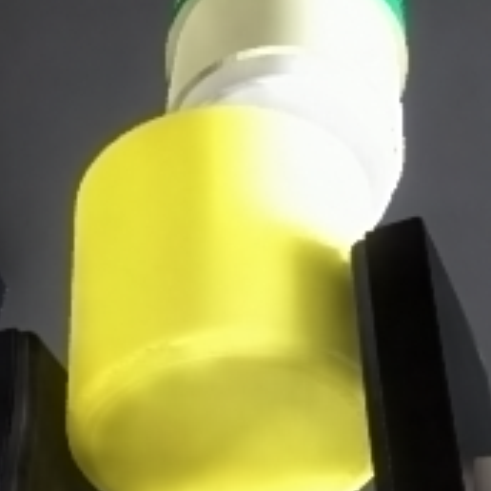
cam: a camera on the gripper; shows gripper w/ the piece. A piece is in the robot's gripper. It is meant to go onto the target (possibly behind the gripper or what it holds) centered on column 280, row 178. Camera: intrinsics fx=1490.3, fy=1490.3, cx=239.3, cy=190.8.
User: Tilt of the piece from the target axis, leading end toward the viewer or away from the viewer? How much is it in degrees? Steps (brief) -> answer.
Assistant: Leading end at x=223, y=213
20 mm back along its center line: x=230, y=365
If it were straight, that would be at x=210, y=334
The difference has a component of 33.1 px away from the viewer
At about 8.19 px/mm, that's 33.1 / 8.19 = 4.0 mm
Its rear end leans asin(4.0 / 20) = 12° that way, so its leading end points toward the viewer
Answer: toward, 12 degrees

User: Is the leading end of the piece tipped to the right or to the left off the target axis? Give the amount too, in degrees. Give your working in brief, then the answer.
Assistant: Leading end at x=223, y=213
20 mm back along its center line: x=230, y=365
If it were straight, that would be at x=210, y=334
The difference has a component of 21.0 px to the right
At about 10.59 px/mm, that's 21.0 / 10.59 = 2.0 mm
Its rear end leans asin(2.0 / 20) = 6° that way, so its leading end points to the left
Answer: left, 6 degrees

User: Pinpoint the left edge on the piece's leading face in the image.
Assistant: x=75, y=212

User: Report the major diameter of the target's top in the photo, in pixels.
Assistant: 228 px

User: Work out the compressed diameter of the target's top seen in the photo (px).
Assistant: 191 px

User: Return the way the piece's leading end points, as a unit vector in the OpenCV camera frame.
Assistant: [-0.04, -0.71, 0.70]

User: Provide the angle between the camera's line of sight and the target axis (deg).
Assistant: 33 degrees

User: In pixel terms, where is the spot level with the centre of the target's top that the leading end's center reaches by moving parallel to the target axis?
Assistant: x=227, y=177

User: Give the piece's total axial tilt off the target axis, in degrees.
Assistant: 13 degrees
